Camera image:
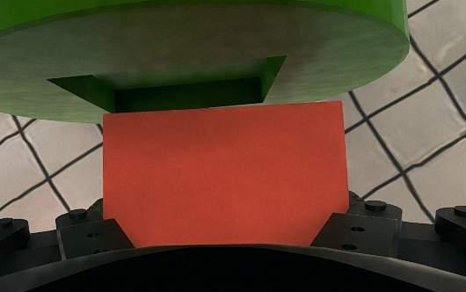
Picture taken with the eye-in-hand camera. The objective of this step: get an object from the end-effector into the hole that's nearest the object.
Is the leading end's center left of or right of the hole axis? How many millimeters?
15.1 mm right

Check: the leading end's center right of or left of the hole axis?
Right

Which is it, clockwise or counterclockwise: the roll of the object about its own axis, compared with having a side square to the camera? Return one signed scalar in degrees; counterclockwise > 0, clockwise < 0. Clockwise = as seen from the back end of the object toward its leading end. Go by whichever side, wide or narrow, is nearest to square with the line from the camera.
0

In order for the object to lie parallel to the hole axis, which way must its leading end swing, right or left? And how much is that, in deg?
2° left

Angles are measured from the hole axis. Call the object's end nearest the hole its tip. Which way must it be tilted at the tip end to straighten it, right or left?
left

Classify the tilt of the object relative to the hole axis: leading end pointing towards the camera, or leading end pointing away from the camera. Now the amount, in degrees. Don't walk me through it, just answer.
0°

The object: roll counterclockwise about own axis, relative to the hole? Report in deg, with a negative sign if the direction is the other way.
-1

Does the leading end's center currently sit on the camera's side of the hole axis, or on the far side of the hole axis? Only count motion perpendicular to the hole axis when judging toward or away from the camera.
Camera's side

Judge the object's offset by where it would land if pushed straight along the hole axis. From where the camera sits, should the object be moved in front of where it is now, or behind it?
behind
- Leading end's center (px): (219, 123)
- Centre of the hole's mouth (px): (177, 93)
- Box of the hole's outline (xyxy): [45, 55, 287, 115]
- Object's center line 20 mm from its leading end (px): (221, 176)
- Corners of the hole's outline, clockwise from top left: (45, 79), (287, 55), (263, 103), (115, 115)
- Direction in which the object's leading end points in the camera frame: [-0.04, -1.00, 0.04]
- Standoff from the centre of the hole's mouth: 13.7 mm
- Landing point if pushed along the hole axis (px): (216, 87)
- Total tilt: 2°
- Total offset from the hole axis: 15.9 mm
